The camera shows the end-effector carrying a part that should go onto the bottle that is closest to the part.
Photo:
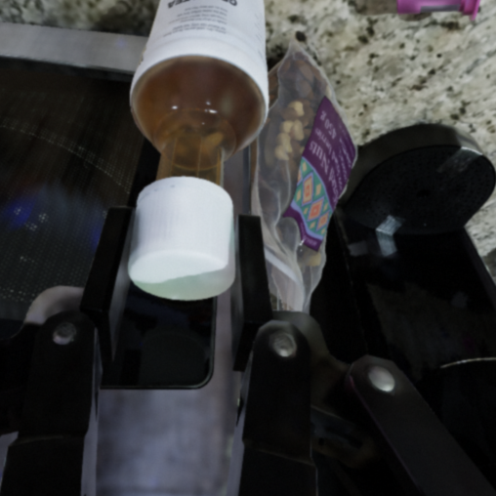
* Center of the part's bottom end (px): (184, 206)
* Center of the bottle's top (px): (188, 198)
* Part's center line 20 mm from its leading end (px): (179, 264)
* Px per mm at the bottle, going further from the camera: 1.8
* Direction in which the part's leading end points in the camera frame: [0.05, -0.75, 0.66]
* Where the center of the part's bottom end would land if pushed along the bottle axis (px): (189, 168)
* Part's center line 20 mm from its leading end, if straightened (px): (177, 261)
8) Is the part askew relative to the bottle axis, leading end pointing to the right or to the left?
Left
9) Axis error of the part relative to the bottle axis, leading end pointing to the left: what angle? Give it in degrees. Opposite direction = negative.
2
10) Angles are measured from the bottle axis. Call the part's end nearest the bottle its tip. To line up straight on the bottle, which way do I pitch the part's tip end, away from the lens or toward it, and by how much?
Away from the lens, 5°
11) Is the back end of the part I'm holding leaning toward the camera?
No.
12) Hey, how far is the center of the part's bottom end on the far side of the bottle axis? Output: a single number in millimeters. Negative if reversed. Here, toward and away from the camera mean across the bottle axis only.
-15.8
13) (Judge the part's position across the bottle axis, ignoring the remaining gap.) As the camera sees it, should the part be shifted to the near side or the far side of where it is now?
the far side
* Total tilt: 5°
